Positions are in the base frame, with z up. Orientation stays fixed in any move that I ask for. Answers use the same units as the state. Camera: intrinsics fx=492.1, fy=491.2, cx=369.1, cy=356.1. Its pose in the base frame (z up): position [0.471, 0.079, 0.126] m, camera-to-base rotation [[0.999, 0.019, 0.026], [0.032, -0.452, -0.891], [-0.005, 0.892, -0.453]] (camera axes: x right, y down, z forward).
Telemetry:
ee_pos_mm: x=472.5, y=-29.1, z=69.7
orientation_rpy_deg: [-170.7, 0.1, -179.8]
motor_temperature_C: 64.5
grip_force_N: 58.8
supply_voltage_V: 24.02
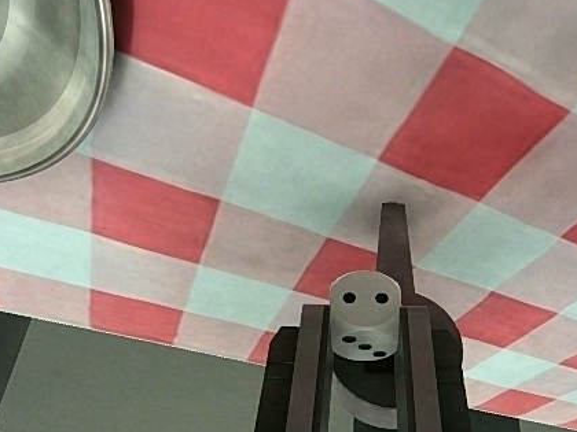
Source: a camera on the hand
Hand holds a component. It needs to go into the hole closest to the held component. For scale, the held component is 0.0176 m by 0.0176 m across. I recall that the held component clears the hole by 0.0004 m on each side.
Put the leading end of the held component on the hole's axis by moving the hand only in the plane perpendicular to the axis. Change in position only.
x=9.4, y=0.0, z=-2.2
